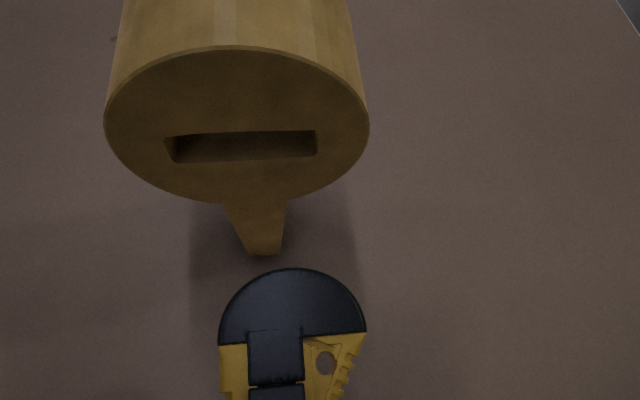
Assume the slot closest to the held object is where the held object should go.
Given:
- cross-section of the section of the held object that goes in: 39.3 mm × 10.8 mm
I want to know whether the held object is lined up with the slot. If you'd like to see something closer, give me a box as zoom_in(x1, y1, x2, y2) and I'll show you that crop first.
zoom_in(80, 10, 470, 400)
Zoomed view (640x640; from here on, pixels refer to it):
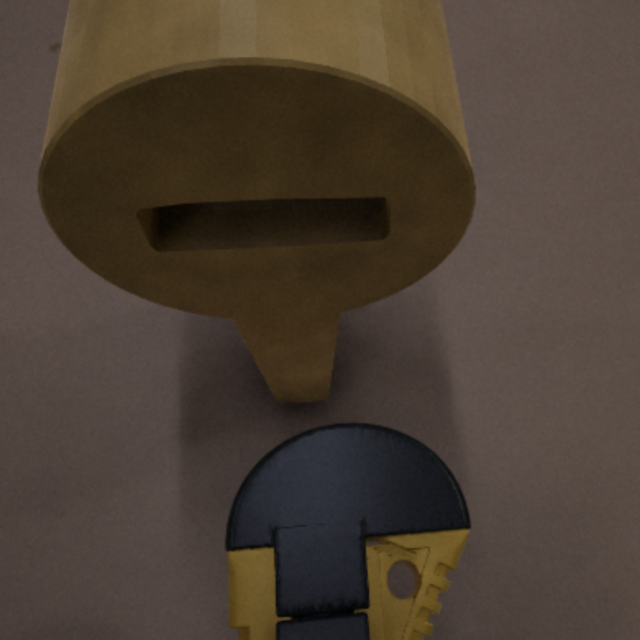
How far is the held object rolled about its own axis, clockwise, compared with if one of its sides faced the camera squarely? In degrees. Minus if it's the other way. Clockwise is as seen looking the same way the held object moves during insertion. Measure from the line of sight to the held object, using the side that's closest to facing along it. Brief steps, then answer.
Across its leading end, its midline runs from x=295, y=431 to x=388, y=424
Square to the camera, that would run from x=295, y=431 to x=388, y=423
So it's rolled about 1° clockwise
So: 1
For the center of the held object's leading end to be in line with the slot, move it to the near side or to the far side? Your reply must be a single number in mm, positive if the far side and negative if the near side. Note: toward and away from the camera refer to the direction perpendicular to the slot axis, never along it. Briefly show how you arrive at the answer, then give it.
Leading end at x=342, y=427, slot at x=268, y=224
Gap along the axis ≈ 32.4 mm
Pushed straight in, it lands at x=332, y=269
Its miss has a component of 46.0 px to the far side
Scale that way ≈ 3.02 px/mm
Offset = 46.0 / 3.02 = 15.2 mm
So: -15.2
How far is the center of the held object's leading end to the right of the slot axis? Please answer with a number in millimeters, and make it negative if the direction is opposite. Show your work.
Leading end at x=342, y=427, slot at x=268, y=224
Gap along the axis ≈ 32.4 mm
Pushed straight in, it lands at x=332, y=269
Its miss has a component of 62.4 px right
Scale that way ≈ 5.46 px/mm
Offset = 62.4 / 5.46 = 11.4 mm
So: 11.4
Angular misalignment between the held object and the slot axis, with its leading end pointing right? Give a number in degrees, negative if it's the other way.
-1
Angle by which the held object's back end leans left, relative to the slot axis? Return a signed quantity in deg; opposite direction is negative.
-1
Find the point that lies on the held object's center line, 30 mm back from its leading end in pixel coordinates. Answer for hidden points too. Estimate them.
x=355, y=614
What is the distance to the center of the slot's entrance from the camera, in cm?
12.7 cm
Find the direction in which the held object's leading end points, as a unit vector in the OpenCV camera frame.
[-0.09, -0.92, 0.37]
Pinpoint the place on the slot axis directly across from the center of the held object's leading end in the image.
x=270, y=398
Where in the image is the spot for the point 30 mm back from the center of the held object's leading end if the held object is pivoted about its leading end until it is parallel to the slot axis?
x=353, y=613
